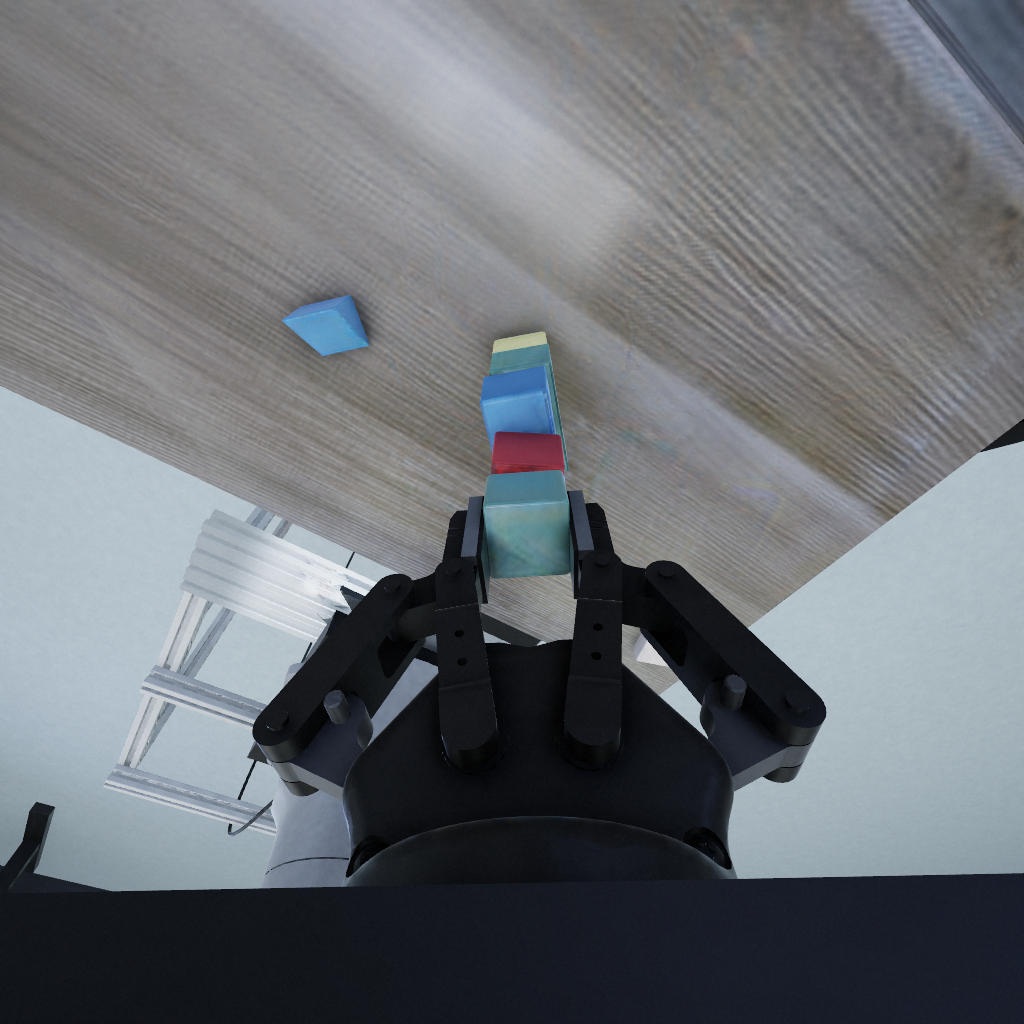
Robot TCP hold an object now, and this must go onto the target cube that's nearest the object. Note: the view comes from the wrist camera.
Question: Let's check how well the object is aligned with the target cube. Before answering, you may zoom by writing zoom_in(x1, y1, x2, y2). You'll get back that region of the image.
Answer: zoom_in(440, 430, 600, 590)
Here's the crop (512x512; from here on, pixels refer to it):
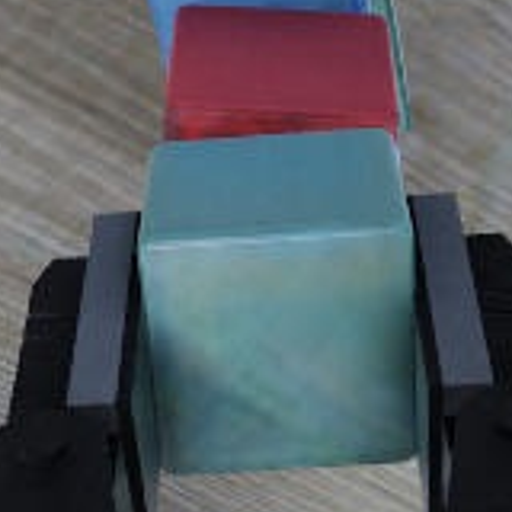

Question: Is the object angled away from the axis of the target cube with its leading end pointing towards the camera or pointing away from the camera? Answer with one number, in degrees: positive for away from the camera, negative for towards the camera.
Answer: 8

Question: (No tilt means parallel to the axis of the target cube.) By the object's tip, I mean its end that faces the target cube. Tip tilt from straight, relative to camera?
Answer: 8° away from the camera.

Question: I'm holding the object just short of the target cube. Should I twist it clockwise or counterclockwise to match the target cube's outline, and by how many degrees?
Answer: Clockwise, 7 degrees.
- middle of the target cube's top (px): (274, 210)
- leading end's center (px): (277, 245)
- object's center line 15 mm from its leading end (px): (277, 300)
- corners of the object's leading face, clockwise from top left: (148, 138), (391, 123), (398, 346), (170, 358)
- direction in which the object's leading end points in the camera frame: [0.02, -0.44, 0.90]
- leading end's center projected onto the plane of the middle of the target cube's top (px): (276, 211)
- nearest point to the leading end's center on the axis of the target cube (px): (274, 243)
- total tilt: 8 degrees
